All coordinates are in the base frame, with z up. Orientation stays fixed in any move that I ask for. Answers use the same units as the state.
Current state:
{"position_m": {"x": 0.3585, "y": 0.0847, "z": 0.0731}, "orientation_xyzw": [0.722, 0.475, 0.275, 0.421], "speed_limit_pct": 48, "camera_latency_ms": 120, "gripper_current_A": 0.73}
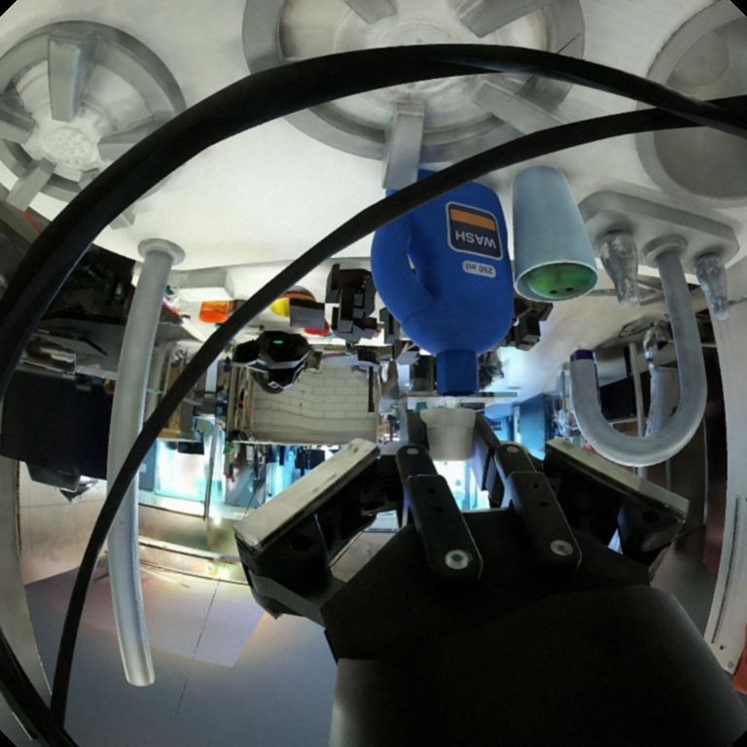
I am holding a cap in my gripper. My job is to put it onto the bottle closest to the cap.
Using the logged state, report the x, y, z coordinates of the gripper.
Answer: {"x": 0.3585, "y": 0.0847, "z": 0.0731}
